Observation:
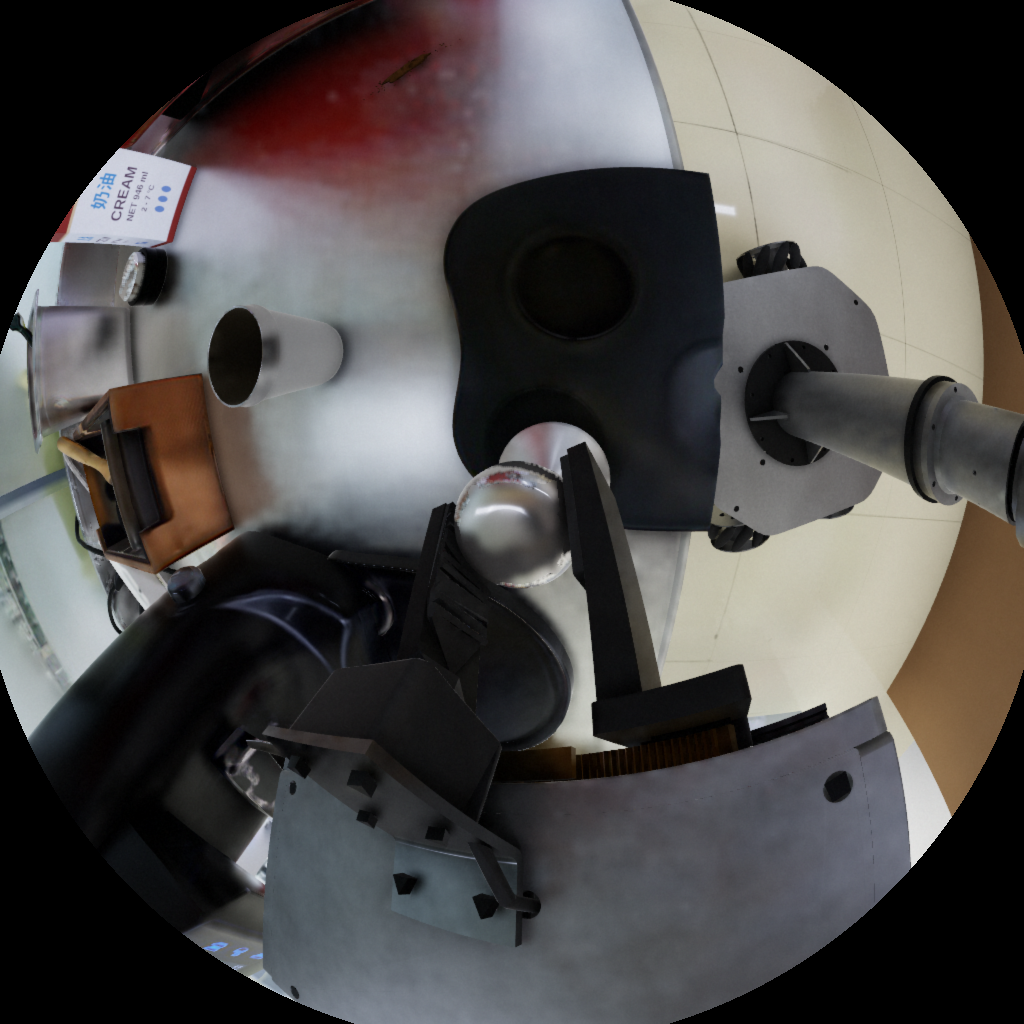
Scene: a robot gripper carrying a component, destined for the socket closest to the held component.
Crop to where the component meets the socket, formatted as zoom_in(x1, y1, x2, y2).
zoom_in(460, 380, 750, 670)
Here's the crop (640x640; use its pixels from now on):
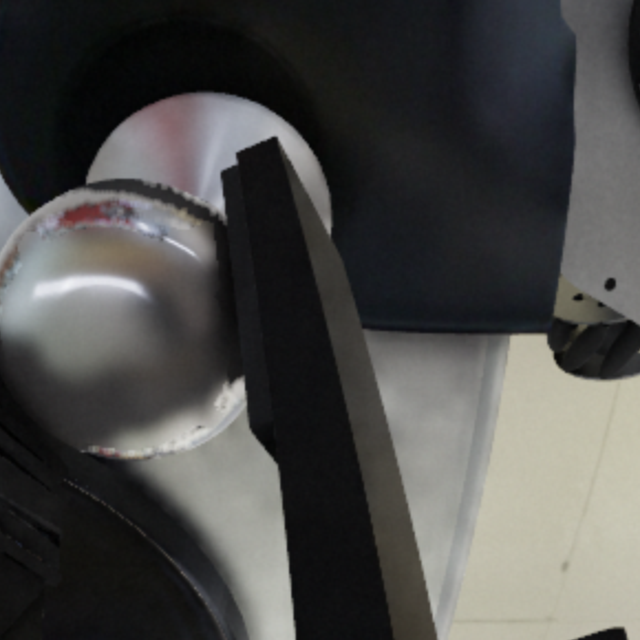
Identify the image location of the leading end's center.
(207, 216)
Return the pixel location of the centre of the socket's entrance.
(187, 150)
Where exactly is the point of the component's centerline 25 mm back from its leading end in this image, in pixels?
(187, 242)
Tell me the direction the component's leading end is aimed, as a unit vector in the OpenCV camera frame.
[0.27, -0.30, 0.91]
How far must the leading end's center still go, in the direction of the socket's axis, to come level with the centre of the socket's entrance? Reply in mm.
Unclear from nearly end-on: about 6 to 27 mm. A side view would help.
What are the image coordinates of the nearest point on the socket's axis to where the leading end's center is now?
(180, 159)
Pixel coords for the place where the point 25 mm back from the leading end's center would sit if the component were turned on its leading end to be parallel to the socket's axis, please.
(194, 247)
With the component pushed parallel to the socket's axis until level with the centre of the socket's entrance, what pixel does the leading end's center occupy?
(212, 203)
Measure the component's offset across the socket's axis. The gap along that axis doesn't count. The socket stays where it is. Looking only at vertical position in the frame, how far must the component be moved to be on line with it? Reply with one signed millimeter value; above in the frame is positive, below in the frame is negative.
+13.2 mm
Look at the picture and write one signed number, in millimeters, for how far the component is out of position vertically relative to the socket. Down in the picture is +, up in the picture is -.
+13.2 mm
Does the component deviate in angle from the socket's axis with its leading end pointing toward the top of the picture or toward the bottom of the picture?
Down
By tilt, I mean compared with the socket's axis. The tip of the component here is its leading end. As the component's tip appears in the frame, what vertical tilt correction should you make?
Tip tilted up
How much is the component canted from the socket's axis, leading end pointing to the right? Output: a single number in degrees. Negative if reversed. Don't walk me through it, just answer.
3.5
